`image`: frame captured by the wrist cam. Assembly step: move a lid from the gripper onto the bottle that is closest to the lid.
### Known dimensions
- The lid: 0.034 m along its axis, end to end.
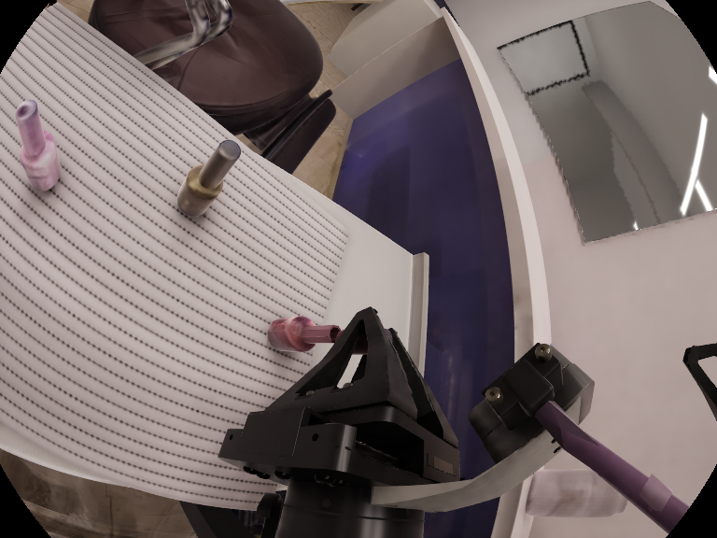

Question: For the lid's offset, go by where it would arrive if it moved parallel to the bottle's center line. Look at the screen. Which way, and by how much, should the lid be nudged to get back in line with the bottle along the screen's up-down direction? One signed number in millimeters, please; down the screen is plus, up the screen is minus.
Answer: -5.2 mm

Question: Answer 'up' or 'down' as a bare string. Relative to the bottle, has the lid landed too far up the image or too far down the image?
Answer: down

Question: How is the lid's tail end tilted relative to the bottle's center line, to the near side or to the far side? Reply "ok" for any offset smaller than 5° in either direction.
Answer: ok

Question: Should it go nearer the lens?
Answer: Yes

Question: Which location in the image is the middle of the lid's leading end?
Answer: (343, 342)

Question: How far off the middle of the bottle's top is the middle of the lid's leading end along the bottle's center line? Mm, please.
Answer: 4.3 mm

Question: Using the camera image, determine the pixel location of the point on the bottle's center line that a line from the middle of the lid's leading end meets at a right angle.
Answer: (339, 334)

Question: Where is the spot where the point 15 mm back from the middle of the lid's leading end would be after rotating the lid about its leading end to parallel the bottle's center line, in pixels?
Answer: (360, 341)
